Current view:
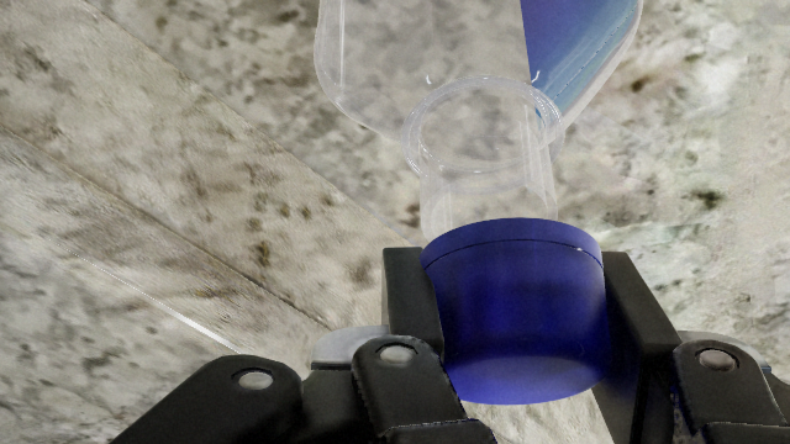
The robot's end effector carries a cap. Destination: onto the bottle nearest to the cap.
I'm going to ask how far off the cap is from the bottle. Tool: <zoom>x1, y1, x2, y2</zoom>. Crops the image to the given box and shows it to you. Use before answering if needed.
<zoom>330, 60, 680, 410</zoom>
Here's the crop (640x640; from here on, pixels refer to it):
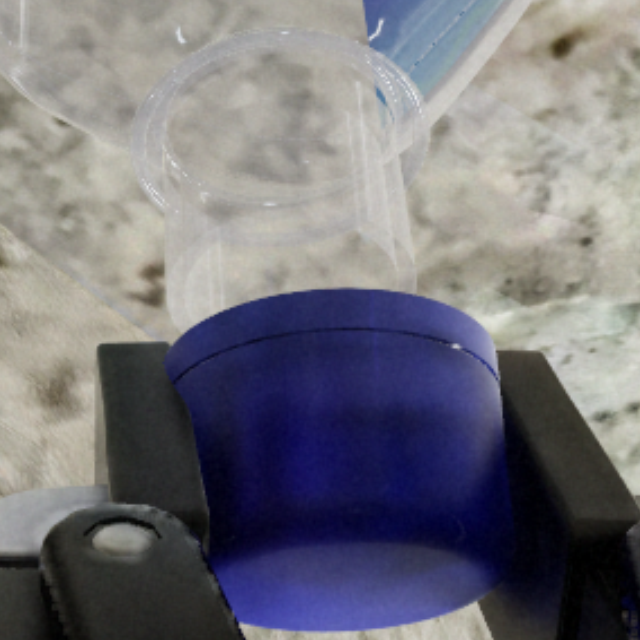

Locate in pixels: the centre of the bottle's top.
x=290, y=293

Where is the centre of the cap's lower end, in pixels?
x=327, y=364

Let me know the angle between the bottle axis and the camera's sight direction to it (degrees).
50°

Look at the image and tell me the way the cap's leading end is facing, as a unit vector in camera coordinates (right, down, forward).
[-0.01, -0.88, 0.47]

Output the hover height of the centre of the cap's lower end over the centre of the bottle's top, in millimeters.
12 mm

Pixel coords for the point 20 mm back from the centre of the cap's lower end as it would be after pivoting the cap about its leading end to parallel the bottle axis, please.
x=344, y=547

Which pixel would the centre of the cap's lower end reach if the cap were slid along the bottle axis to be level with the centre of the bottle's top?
x=317, y=265

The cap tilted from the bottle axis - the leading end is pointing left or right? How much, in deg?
right, 1°

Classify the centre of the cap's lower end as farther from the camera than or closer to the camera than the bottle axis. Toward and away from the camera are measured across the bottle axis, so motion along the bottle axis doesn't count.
closer

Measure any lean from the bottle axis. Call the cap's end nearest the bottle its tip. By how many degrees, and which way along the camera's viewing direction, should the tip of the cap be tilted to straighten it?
12° away from the camera

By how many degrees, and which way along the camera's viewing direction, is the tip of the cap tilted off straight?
12° toward the camera
